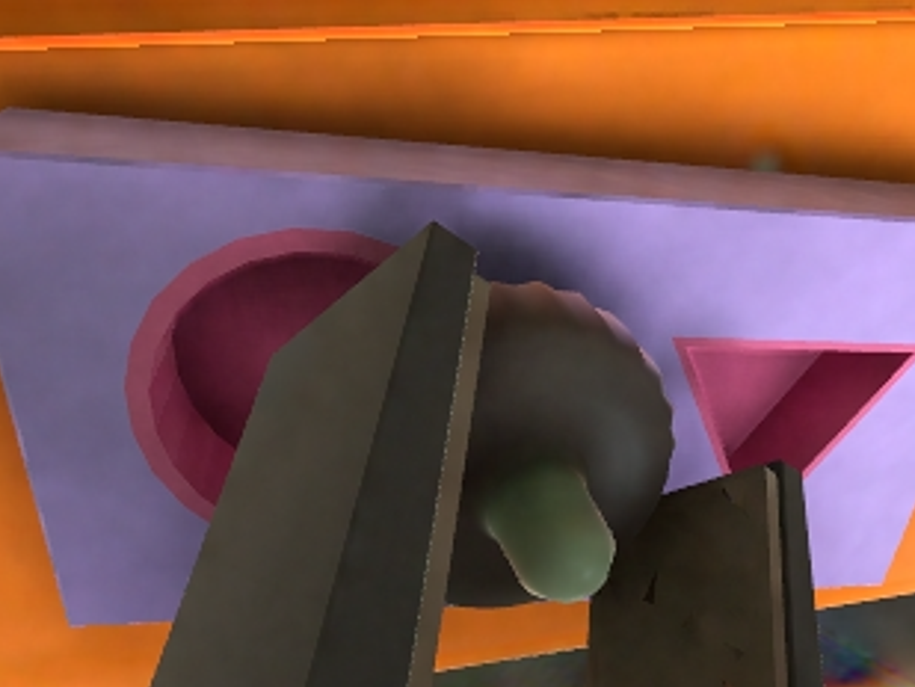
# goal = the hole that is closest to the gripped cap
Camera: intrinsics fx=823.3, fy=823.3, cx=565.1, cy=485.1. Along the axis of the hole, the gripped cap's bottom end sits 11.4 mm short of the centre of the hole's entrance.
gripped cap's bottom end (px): (497, 434)
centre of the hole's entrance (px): (328, 411)
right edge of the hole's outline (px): (490, 395)
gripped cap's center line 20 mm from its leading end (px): (559, 545)
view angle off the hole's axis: 29 deg
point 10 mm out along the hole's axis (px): (326, 456)
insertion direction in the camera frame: [-0.21, -0.55, 0.81]
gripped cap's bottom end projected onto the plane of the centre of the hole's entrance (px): (483, 387)
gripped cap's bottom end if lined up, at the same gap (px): (326, 463)

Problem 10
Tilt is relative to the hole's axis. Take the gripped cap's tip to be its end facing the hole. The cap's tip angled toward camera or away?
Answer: toward

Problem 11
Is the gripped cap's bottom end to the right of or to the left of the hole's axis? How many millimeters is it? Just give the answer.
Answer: right, 18.4 mm

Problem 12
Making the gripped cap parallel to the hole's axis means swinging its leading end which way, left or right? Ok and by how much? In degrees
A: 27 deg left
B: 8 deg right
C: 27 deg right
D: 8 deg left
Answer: B
